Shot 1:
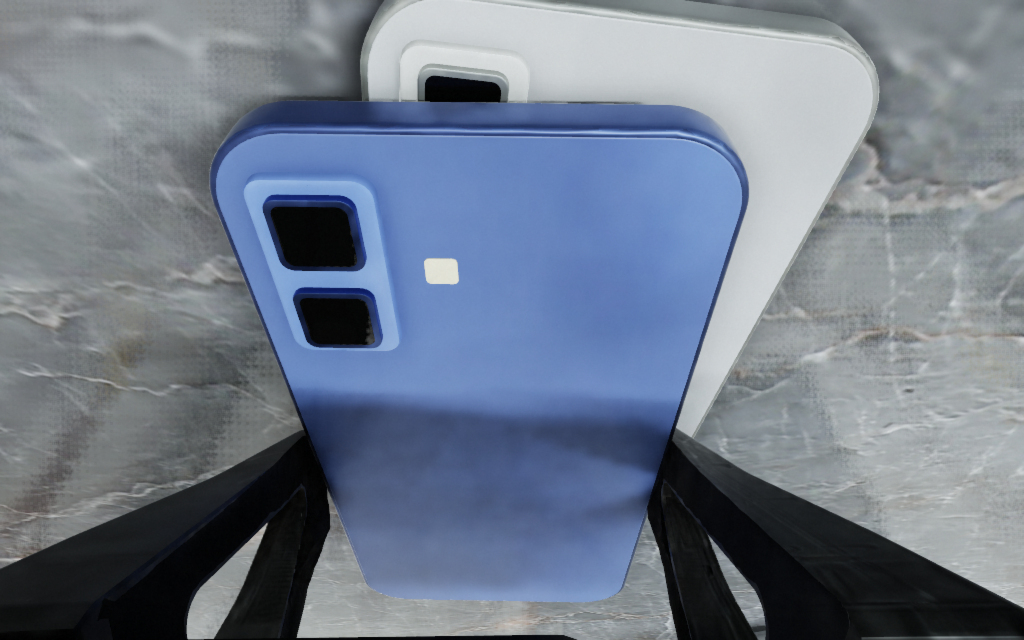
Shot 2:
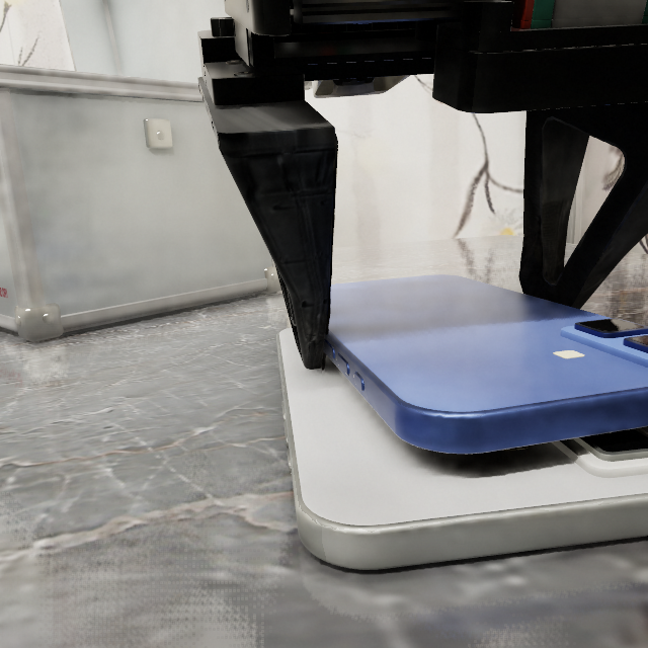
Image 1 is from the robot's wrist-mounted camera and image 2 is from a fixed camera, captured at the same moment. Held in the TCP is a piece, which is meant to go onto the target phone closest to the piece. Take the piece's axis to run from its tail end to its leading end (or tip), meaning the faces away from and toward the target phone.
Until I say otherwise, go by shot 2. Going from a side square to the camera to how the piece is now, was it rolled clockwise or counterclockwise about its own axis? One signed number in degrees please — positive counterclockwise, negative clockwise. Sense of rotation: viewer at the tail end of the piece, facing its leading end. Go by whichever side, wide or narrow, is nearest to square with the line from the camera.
23.1

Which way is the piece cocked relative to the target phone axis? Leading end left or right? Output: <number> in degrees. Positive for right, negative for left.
-0.3

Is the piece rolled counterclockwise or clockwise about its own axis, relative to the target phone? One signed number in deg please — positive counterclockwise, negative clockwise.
6.2

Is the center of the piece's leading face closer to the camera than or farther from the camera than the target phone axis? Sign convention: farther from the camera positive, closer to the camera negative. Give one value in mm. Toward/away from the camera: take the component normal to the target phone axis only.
13.2

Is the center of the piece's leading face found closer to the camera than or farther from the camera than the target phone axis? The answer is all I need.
farther

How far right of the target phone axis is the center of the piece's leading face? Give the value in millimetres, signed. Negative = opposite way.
8.4

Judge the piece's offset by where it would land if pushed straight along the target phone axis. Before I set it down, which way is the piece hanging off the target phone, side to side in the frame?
Right
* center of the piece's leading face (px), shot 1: [490, 431]
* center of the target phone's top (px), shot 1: [551, 383]
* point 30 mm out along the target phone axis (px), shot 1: [557, 519]
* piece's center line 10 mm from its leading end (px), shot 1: [488, 473]
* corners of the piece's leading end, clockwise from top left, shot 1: [200, 95], [759, 101], [617, 578], [374, 574]
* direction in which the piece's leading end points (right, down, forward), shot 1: [0.02, -0.71, 0.70]
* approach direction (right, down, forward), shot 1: [0.01, -0.71, 0.70]
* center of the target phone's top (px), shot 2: [413, 371]
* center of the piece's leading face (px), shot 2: [442, 338]
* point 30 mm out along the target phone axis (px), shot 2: [409, 261]
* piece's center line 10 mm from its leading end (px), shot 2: [441, 304]
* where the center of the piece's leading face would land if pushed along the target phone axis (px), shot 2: [443, 357]
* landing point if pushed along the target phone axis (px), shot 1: [491, 409]

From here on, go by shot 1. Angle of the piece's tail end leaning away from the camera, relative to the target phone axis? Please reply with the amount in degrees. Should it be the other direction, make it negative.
-0.4

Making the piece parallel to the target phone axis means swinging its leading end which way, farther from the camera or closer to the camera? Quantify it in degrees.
closer, 0.4 deg
